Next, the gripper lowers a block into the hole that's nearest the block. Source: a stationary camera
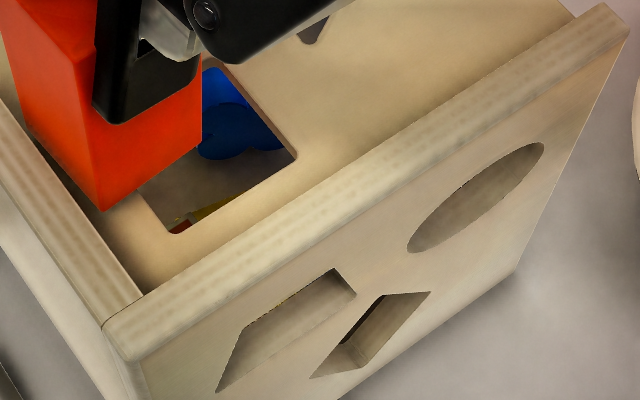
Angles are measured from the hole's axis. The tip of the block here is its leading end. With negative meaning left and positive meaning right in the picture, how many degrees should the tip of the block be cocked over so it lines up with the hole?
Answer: 3.4°
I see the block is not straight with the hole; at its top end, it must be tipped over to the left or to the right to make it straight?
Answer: It must be tipped to the left.
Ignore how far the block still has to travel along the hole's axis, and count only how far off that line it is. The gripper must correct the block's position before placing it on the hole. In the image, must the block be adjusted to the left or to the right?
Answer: To the right
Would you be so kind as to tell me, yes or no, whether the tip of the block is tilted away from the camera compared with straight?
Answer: Yes
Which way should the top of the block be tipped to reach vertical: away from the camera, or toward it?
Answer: away
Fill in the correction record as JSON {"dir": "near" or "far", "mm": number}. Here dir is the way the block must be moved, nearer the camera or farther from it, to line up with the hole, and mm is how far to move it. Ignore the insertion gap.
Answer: {"dir": "near", "mm": 4.8}
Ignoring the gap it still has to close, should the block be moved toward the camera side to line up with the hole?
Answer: Yes
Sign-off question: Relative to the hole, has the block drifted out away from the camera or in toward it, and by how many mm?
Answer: Out away from the camera, 4.8 mm
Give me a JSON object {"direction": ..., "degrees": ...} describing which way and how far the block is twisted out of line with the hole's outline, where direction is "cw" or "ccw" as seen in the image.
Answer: {"direction": "ccw", "degrees": 6.1}
